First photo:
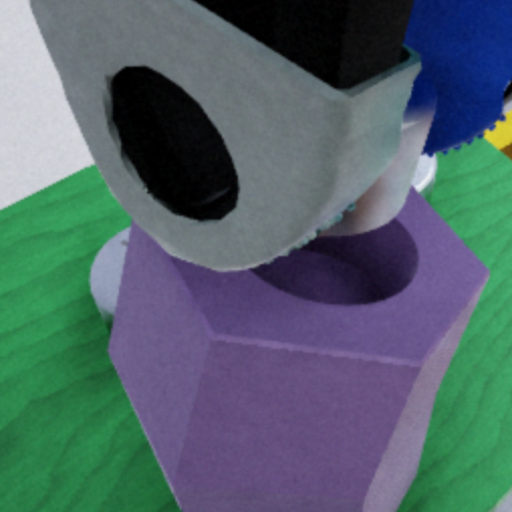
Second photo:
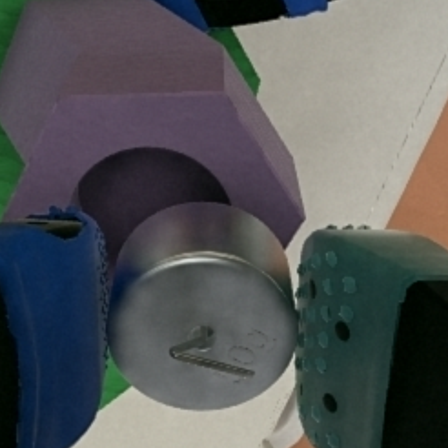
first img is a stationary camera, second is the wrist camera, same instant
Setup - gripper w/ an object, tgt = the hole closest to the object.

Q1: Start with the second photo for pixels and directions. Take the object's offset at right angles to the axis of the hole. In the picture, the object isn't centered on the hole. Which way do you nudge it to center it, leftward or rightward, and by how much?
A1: Leftward, 8.2 mm
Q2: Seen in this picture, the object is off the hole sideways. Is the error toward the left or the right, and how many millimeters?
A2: Toward the right, 8.2 mm
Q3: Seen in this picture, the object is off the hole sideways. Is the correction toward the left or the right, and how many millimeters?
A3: Toward the left, 8.2 mm
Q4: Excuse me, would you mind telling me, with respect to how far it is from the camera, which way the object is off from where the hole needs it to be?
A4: Too far from the camera
